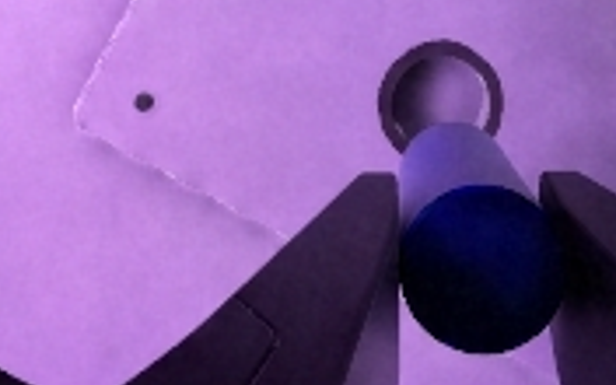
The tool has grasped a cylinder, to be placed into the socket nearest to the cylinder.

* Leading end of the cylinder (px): (453, 176)
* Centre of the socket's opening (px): (440, 105)
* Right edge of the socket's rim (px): (490, 104)
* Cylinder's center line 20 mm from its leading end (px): (462, 204)

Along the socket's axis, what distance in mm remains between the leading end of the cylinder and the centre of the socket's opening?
Unclear when looking along the axis: about 19 to 37 mm. A look from the side would settle it.
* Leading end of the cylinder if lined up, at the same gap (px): (463, 141)

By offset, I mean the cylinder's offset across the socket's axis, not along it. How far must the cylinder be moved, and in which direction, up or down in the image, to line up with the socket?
5.0 mm up

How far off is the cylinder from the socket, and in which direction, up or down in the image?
5.0 mm down

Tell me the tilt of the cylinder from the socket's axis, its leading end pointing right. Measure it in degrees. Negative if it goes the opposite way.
4

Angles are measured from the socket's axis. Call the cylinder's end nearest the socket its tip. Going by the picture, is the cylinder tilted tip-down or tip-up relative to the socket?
tip-down

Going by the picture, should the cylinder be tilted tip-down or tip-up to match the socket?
tip-up
